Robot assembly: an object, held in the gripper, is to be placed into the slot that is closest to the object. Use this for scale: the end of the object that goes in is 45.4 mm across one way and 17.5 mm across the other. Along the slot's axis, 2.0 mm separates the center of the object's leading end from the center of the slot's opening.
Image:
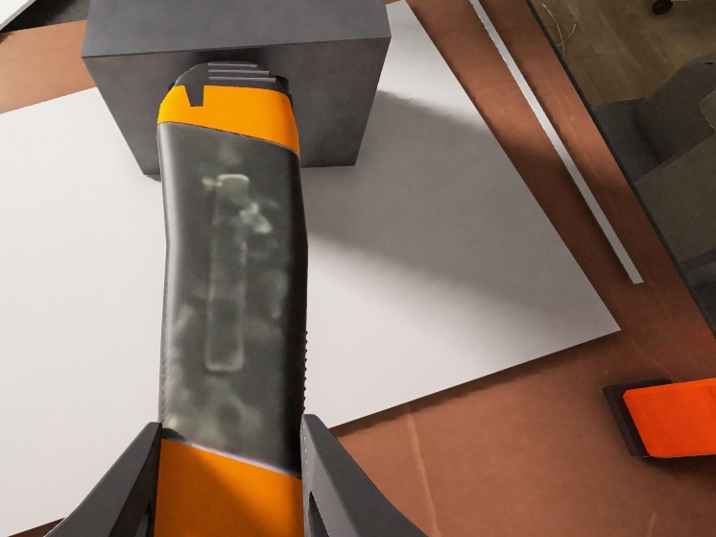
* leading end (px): (229, 73)
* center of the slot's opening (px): (229, 92)
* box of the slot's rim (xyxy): [168, 74, 289, 109]
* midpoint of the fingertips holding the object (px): (231, 439)
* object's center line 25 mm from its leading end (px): (228, 127)
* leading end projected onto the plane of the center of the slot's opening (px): (229, 69)
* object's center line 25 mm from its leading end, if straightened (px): (228, 132)
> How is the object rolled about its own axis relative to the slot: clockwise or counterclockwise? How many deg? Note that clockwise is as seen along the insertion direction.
clockwise, 4°
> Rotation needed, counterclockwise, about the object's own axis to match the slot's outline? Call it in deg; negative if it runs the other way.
+4
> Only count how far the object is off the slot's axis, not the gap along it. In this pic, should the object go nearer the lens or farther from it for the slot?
Farther
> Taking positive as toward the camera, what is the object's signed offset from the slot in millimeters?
+12.9 mm
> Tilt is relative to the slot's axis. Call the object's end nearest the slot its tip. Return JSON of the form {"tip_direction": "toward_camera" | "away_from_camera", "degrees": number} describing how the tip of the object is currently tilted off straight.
{"tip_direction": "away_from_camera", "degrees": 5}
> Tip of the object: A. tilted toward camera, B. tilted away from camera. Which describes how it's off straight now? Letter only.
B
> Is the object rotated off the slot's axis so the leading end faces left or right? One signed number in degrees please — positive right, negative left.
0
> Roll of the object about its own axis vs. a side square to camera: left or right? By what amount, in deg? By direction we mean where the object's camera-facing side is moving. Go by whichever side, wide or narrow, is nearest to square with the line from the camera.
left, 2°
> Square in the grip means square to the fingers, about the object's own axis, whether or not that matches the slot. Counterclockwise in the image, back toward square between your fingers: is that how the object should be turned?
No
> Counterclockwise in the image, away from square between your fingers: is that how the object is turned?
Yes
